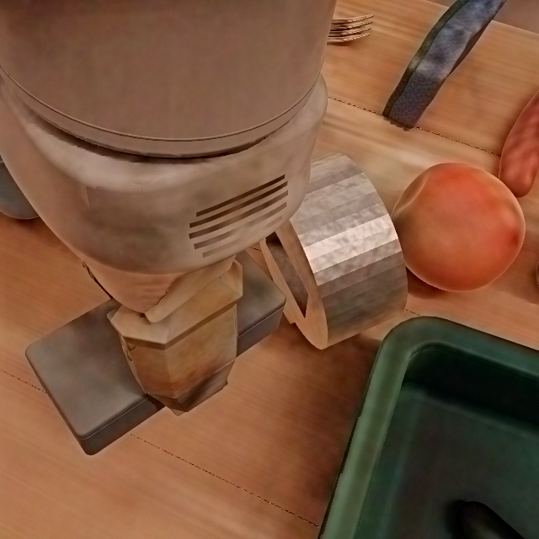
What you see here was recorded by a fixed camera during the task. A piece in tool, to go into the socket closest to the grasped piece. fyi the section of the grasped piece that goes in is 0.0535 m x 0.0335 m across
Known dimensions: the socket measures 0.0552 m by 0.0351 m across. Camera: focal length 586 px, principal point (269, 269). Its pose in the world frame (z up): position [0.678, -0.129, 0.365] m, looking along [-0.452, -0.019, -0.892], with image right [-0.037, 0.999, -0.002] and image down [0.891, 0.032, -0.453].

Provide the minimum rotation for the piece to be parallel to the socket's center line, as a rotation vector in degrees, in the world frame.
[8, 4, -14]
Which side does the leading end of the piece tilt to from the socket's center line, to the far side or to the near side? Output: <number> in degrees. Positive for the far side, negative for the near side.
14.7
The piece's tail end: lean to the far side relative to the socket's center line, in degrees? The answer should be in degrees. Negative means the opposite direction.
-14.7
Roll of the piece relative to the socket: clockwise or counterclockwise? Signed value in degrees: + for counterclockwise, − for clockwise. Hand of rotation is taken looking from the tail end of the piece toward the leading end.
1.2
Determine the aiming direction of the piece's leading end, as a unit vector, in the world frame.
[-0.65, 0.74, -0.16]
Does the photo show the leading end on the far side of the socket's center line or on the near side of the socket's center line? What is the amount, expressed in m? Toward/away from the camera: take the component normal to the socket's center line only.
Hard to tell from this view: somewhere between 0.0050 m to the near side and 0.0070 m to the far side. A closer look or another angle would help.
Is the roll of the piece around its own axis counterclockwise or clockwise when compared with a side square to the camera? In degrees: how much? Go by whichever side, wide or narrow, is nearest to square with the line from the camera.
Counterclockwise, 22.8°
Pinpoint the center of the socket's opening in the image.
(285, 266)
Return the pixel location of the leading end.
(255, 279)
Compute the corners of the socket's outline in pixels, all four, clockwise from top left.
(265, 212), (308, 293), (304, 319), (265, 243)
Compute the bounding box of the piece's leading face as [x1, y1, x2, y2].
[226, 231, 289, 325]
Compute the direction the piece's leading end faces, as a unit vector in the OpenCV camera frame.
[0.77, -0.48, 0.42]
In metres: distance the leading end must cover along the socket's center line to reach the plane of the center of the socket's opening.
0.0187 m
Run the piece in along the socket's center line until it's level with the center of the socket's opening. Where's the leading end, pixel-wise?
(285, 267)
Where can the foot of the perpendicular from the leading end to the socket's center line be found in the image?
(255, 278)
